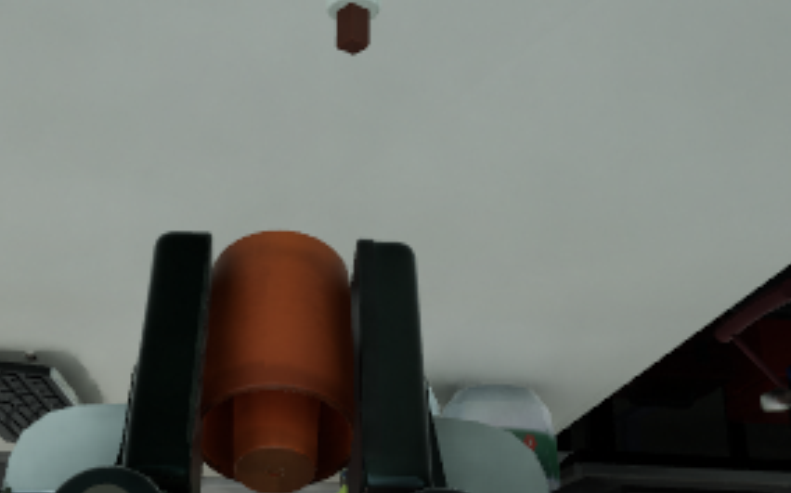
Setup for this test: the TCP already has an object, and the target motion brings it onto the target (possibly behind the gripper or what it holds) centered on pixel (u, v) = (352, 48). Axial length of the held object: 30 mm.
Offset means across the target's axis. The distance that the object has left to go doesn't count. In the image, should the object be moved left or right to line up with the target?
Right
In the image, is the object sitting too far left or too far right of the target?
Left
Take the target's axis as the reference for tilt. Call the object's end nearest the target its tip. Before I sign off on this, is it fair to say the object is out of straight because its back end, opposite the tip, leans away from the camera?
No
